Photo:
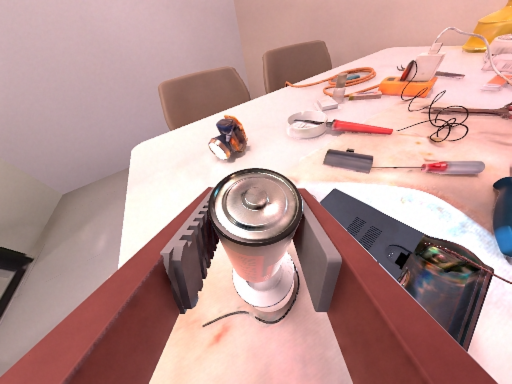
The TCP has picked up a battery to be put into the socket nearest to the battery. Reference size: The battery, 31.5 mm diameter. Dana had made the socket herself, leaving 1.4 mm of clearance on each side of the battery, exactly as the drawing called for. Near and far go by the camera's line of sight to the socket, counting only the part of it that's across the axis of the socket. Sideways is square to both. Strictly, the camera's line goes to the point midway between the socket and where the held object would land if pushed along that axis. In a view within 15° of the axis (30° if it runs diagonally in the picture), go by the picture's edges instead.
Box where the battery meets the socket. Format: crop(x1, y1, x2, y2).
crop(140, 174, 350, 384)
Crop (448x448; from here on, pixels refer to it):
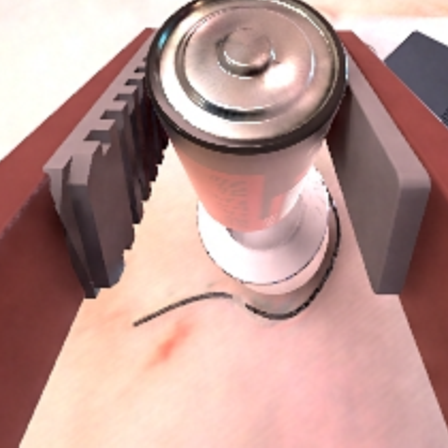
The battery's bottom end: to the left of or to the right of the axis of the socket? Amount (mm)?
0.8 mm right
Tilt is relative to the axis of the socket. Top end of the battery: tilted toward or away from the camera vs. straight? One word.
toward
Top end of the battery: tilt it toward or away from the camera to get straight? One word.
away
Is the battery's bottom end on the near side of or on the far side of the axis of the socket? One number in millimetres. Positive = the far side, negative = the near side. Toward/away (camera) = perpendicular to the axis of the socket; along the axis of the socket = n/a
-6.0
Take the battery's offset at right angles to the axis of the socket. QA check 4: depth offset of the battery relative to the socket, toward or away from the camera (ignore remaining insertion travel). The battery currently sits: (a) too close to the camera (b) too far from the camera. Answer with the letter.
a
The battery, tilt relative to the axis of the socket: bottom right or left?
left
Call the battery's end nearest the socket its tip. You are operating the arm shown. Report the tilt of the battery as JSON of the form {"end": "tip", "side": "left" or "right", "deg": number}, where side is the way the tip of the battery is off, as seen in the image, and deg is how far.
{"end": "tip", "side": "left", "deg": 7}
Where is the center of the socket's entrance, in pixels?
(260, 202)
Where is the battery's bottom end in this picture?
(248, 170)
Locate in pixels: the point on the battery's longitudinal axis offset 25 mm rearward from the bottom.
(247, 136)
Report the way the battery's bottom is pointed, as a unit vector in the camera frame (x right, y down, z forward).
[0.01, 0.63, 0.77]
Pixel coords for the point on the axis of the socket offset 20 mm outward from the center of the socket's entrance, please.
(253, 186)
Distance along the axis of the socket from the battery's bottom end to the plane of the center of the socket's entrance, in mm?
Unclear from this far: about 48 to 64 mm. A closer look would settle it.
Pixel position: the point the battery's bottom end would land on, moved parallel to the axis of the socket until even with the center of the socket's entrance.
(269, 215)
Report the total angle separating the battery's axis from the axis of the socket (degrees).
10
